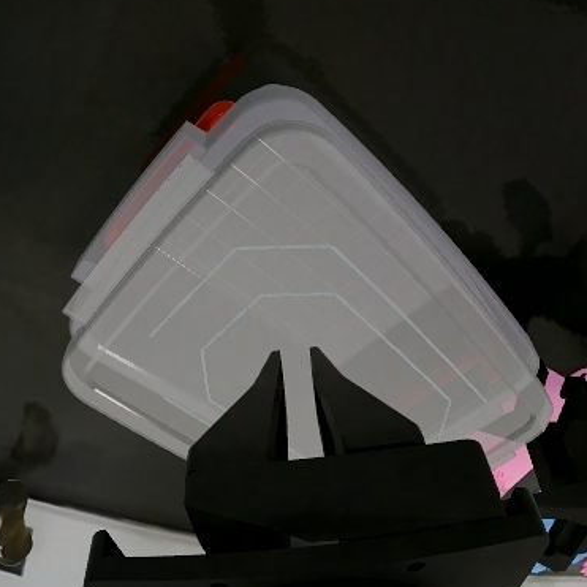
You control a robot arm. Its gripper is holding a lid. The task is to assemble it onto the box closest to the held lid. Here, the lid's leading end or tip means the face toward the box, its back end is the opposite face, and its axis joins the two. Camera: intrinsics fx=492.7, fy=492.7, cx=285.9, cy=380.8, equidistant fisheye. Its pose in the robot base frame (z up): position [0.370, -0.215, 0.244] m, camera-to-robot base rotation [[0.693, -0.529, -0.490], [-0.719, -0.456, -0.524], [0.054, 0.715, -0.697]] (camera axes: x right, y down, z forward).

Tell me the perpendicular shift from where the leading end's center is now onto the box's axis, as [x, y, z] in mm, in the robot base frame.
[7.0, 9.1, 0.0]
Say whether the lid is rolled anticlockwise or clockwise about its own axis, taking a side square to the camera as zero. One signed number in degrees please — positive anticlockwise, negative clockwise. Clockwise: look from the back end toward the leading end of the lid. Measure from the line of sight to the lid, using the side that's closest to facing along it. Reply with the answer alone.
+34
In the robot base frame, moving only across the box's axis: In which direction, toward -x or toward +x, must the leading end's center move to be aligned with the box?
+x
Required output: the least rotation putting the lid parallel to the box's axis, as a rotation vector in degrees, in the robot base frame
[3, -3, 0]
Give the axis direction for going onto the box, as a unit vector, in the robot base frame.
[0.00, 0.00, -1.00]
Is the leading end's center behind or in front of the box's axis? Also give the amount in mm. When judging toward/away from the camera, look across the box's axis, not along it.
behind, 11.5 mm
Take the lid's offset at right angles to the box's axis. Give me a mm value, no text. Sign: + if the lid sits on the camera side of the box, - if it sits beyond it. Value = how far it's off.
-11.5
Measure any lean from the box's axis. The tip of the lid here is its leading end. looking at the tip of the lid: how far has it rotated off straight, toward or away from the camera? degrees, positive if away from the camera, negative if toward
+4°
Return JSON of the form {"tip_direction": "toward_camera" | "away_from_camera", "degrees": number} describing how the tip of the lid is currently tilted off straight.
{"tip_direction": "away_from_camera", "degrees": 4}
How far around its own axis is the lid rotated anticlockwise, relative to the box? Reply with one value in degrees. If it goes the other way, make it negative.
-1
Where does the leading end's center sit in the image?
(332, 389)
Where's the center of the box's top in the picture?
(328, 356)
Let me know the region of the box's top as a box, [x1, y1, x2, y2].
[68, 101, 535, 487]
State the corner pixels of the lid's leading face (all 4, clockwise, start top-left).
(289, 93), (557, 406), (349, 531), (50, 366)
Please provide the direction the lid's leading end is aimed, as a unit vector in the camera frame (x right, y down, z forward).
[-0.05, -0.67, 0.74]
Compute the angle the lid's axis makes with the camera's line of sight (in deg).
44°
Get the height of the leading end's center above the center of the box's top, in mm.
8.9 mm
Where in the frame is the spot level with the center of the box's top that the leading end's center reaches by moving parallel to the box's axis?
(330, 374)
